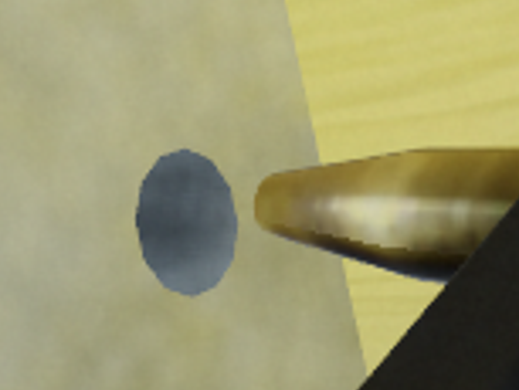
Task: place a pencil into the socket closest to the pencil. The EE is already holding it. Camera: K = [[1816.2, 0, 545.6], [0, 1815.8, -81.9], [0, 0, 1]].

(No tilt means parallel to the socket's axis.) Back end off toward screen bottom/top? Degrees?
Toward screen bottom, 9.2°
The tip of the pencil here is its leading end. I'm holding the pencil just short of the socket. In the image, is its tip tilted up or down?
Up
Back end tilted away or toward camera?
toward
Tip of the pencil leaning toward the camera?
No
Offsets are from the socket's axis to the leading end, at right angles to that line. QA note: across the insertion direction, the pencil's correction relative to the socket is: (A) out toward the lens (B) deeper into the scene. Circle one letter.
B
